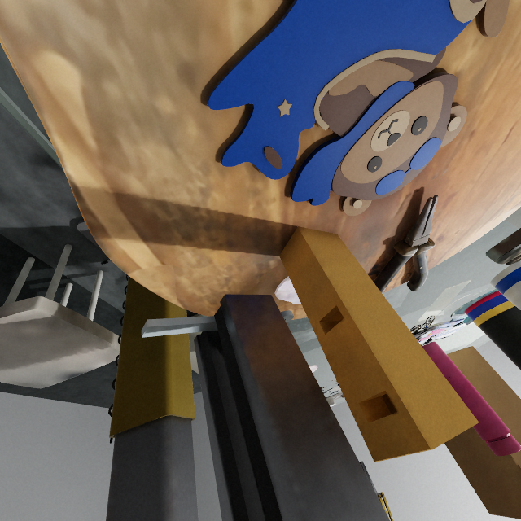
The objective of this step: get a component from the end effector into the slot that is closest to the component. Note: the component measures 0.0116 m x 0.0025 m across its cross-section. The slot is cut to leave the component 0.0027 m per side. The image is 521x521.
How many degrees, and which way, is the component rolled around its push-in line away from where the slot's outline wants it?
6.2° clockwise.

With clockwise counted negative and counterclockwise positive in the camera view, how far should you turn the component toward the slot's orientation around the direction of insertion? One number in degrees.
+6.2°

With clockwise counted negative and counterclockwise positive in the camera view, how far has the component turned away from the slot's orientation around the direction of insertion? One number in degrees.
-6.2°

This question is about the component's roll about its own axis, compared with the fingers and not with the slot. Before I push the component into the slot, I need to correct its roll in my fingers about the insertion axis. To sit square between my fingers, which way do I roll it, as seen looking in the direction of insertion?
Counterclockwise

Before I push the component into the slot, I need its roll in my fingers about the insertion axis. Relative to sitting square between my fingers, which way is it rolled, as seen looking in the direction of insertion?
Clockwise

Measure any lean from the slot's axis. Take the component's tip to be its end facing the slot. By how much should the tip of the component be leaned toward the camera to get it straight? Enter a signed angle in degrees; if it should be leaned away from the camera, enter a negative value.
8.7°

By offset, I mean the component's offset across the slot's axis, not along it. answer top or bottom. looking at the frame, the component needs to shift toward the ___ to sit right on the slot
bottom

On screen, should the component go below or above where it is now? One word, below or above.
below

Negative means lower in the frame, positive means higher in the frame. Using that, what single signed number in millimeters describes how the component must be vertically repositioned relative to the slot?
-2.2 mm

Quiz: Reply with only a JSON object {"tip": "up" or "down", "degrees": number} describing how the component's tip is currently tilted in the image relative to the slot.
{"tip": "up", "degrees": 1.5}

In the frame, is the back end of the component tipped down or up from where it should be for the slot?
down
